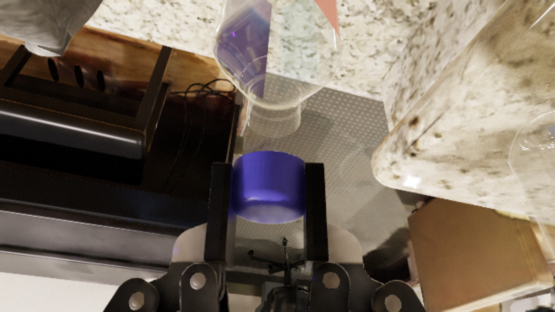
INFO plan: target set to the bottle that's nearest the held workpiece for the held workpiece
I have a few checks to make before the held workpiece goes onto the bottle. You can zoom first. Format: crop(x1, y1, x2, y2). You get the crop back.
crop(140, 40, 330, 230)
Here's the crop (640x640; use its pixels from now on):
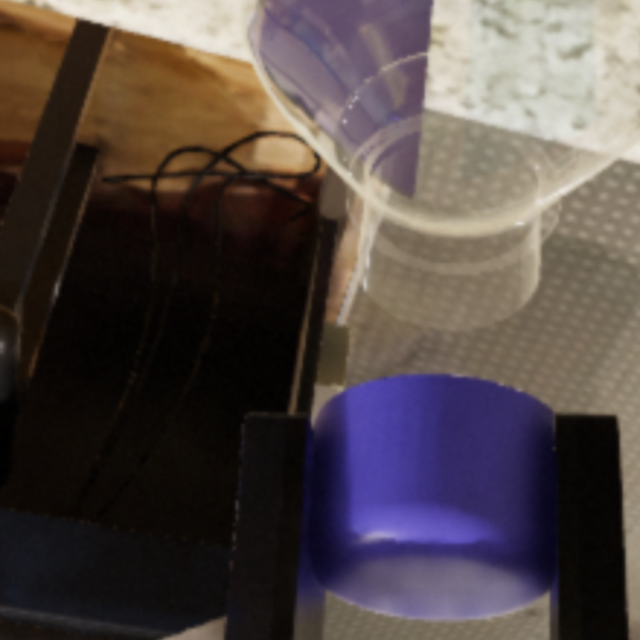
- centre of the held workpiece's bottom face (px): (440, 433)
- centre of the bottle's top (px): (448, 272)
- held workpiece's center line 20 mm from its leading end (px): (432, 588)
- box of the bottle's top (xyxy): [356, 206, 539, 330]
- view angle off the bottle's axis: 48°
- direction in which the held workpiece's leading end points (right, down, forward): [0.04, -0.88, 0.48]
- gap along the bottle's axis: 2.83 cm
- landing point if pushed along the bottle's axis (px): (450, 263)
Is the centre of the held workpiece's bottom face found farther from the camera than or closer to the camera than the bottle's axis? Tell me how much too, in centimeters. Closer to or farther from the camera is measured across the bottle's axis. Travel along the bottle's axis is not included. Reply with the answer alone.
closer, 0.19 cm
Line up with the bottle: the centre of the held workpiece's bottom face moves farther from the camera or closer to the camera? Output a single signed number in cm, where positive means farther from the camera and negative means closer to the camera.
0.19
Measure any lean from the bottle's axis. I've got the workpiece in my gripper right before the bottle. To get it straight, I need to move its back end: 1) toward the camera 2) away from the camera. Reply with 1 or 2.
1
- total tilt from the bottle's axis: 8°
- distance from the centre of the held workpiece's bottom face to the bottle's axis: 0.19 cm
